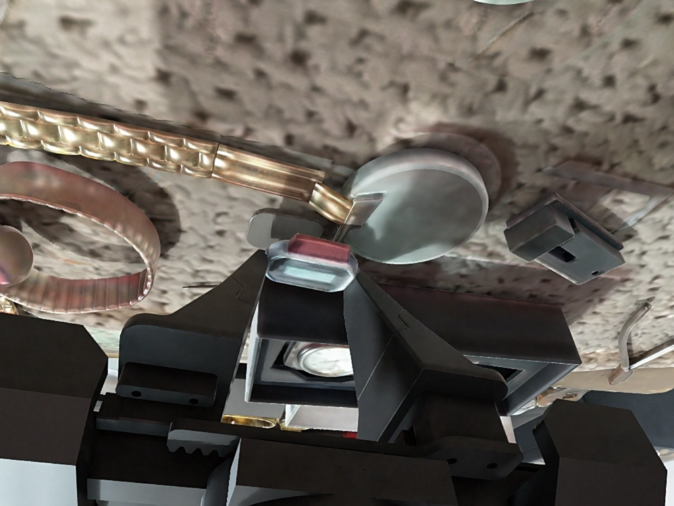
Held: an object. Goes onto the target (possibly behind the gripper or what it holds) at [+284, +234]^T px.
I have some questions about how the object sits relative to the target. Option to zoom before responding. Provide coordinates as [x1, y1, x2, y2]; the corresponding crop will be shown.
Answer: [140, 100, 370, 330]
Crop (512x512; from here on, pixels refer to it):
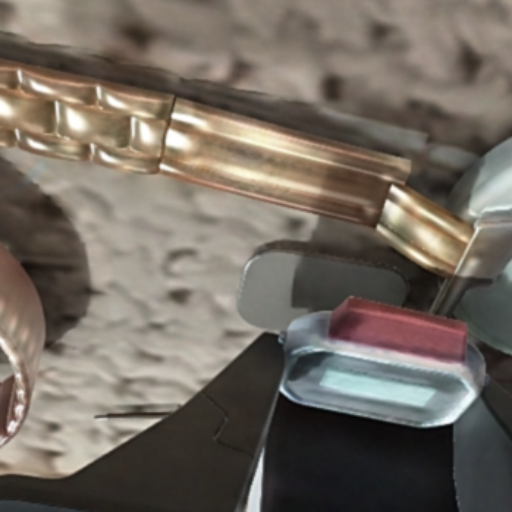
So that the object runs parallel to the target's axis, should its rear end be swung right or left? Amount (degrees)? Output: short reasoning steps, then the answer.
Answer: Leading end at (381, 352)
10 mm back along its center line: (374, 404)
If it were straight, that would be at (382, 399)
The difference has a component of 7.2 px left
At about 5.76 px/mm, that's 7.2 / 5.76 = 1.2 mm
Its rear end leans asin(1.2 / 10) = 7° that way, so its leading end points right
Answer: Right, 7 deg
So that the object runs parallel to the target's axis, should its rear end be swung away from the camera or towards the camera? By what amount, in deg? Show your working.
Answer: If it were straight, the object would be seen about 53° from end-on
It's seen about 65° from end-on
Its rear end leans 65 - 53 = 12° away from the camera, so its leading end points towards the camera
Answer: Towards, 12 deg
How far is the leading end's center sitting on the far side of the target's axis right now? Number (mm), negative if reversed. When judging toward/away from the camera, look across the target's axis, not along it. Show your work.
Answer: Leading end at (381, 352), target at (322, 299)
Gap along the axis ≈ 10.2 mm
Pushed straight on, it lands at (380, 308)
Its miss has a component of 8.3 px away from the camera
Scale that way ≈ 3.48 px/mm
Offset = 8.3 / 3.48 = 2.4 mm
Answer: 2.4
